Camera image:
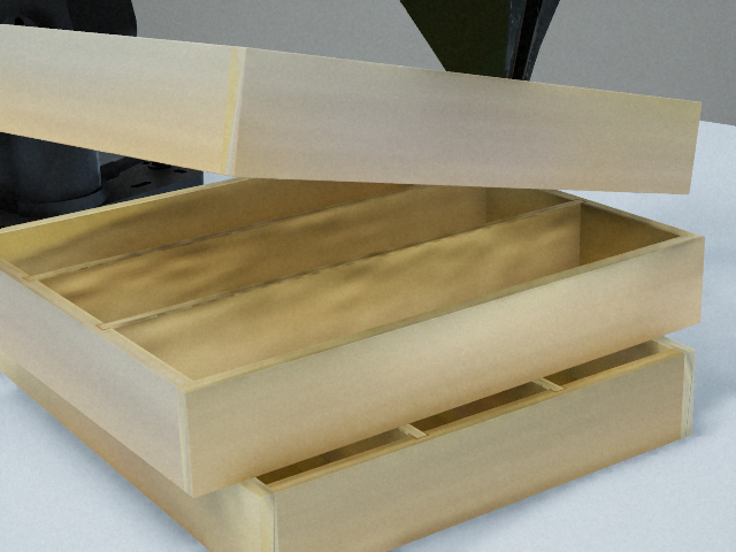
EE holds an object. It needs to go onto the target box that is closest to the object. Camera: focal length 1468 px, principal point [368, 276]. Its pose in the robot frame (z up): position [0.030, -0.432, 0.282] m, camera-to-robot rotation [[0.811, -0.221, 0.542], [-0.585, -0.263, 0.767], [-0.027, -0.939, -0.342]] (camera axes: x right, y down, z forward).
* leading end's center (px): [307, 155]
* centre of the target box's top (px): [321, 237]
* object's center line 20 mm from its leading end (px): [312, 107]
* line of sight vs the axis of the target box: 71.5°
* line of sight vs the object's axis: 86.8°
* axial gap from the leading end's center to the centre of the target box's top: 3.99 cm
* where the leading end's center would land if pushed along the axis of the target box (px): [311, 245]
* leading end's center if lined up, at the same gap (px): [317, 148]
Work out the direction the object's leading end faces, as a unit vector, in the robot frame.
[-0.23, -0.09, -0.97]
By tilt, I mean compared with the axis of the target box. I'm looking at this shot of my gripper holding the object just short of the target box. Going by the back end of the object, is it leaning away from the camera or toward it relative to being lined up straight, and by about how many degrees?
Away from the camera, 12.0°
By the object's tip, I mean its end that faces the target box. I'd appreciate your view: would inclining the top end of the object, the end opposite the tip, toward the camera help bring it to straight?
Yes
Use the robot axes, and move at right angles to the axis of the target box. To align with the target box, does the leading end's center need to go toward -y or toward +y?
+y
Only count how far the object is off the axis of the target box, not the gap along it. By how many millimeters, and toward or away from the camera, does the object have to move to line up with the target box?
10.6 mm away from the camera.
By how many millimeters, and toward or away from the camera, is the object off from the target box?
10.6 mm toward the camera.
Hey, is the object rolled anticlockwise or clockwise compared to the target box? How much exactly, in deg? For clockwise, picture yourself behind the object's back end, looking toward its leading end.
8.1° anticlockwise
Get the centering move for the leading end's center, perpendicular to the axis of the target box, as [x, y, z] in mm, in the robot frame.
[9.5, 6.5, 0.0]
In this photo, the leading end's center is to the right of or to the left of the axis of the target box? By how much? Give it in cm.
0.44 cm left
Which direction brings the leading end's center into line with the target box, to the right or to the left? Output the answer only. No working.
right
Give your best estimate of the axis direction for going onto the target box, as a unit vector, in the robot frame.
[0.00, 0.00, -1.00]
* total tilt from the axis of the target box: 14.6°
